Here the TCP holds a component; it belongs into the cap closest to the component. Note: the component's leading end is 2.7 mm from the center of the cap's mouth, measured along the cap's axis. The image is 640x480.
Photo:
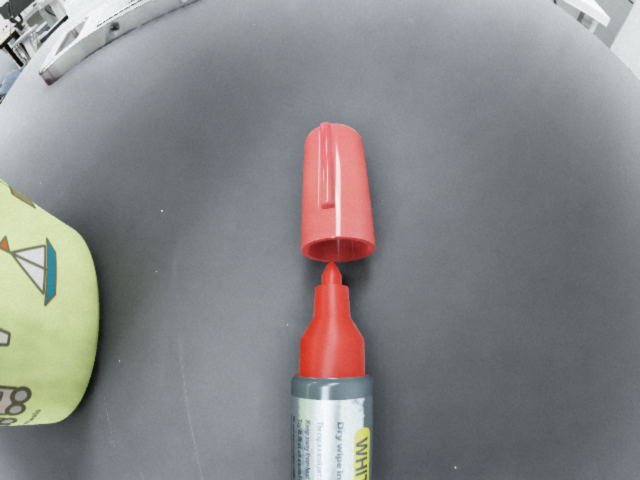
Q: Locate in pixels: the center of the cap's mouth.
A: [338, 251]
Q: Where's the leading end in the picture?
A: [331, 262]
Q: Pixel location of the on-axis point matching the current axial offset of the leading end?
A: [338, 262]
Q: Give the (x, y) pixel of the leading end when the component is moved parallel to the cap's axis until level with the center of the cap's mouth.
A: [331, 251]
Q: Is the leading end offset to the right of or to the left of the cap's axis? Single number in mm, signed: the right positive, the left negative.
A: -2
